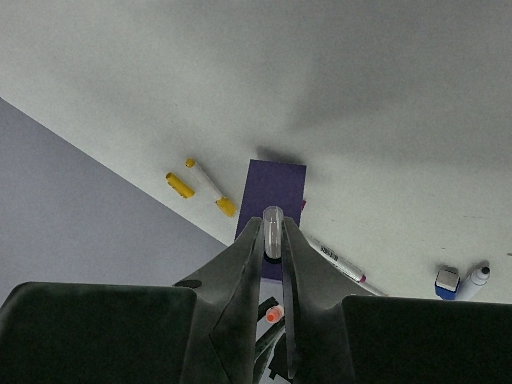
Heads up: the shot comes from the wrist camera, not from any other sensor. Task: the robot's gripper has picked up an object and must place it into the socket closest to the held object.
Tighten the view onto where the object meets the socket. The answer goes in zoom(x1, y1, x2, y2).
zoom(240, 190, 340, 290)
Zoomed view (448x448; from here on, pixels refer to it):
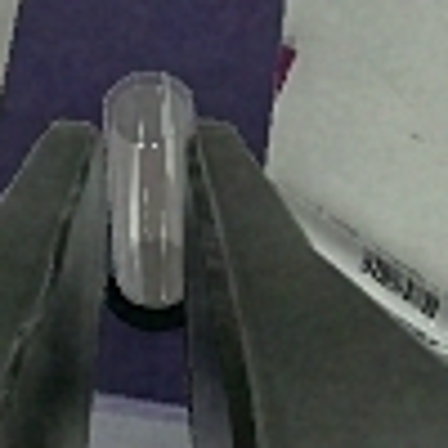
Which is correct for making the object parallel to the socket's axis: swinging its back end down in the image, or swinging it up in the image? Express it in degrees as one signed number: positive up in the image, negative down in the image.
-16
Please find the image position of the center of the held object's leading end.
(155, 270)
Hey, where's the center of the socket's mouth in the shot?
(156, 272)
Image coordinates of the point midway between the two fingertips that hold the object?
(148, 108)
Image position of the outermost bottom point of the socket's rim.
(157, 332)
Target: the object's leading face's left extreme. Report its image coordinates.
(115, 270)
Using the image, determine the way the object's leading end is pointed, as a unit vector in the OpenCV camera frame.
[0.07, 0.62, 0.78]
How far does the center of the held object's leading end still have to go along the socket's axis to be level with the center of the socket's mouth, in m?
Hard to tell when looking along the axis: about 0.0000 to 0.0130 m. A look from the side would settle it.
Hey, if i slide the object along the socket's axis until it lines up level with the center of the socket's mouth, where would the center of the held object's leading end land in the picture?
(156, 272)
